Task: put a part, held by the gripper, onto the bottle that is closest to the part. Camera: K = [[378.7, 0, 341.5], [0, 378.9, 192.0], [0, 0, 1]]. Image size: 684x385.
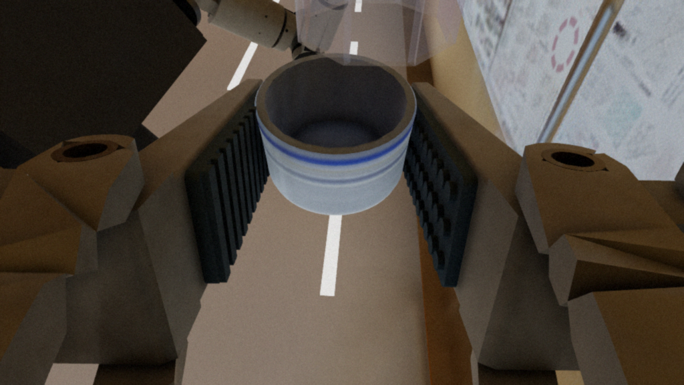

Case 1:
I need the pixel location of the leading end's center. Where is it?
(335, 97)

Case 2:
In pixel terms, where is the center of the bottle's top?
(375, 28)

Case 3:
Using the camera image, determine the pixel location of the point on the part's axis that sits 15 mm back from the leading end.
(335, 148)

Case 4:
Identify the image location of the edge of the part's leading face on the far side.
(339, 52)

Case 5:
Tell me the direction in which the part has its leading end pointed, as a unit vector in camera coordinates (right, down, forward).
[0.01, -0.62, -0.79]

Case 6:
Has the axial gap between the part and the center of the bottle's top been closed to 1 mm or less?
No

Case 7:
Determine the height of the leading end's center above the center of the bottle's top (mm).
15

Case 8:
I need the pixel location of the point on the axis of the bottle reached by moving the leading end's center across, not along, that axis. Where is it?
(370, 102)

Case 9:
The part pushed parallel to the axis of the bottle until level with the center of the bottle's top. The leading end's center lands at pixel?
(335, 24)

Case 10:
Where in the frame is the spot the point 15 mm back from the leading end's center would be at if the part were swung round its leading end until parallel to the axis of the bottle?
(336, 151)

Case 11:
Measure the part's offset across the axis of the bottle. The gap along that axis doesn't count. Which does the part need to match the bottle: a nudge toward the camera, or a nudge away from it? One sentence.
It needs a nudge toward the camera.

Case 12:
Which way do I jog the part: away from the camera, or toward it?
toward

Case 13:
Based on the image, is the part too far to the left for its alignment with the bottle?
Yes

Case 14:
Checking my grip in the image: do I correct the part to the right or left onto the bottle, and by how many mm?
Right, 7 mm

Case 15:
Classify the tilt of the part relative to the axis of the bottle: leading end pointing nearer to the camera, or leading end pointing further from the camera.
Nearer

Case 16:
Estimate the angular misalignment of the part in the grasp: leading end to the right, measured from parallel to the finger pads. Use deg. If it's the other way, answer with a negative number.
-0.2

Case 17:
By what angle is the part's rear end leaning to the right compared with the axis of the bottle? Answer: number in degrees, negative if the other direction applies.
-0.6
